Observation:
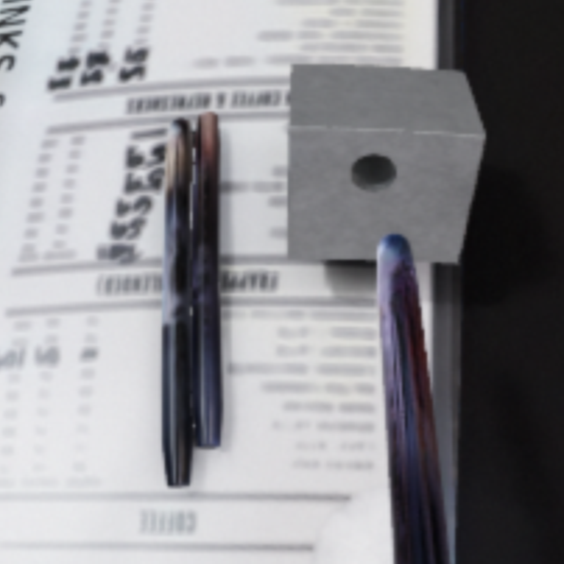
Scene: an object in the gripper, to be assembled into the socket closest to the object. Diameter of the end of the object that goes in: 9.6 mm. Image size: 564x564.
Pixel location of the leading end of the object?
[393, 245]
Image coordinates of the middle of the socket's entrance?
[373, 173]
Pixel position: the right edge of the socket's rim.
[396, 170]
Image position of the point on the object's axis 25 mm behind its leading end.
[399, 304]
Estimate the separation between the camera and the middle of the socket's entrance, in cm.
23.0 cm
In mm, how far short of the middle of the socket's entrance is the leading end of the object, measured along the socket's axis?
35.1 mm
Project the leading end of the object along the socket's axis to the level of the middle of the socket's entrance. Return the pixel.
[383, 170]
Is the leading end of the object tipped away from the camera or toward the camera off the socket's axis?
away
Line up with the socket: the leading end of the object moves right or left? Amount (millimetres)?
3.0 mm left
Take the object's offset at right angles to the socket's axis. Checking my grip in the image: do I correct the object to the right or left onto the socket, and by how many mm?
Left, 3.0 mm
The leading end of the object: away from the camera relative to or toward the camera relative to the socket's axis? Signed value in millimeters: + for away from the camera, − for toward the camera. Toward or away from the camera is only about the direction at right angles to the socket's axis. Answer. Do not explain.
-0.6
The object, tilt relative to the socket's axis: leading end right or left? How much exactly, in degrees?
1° right
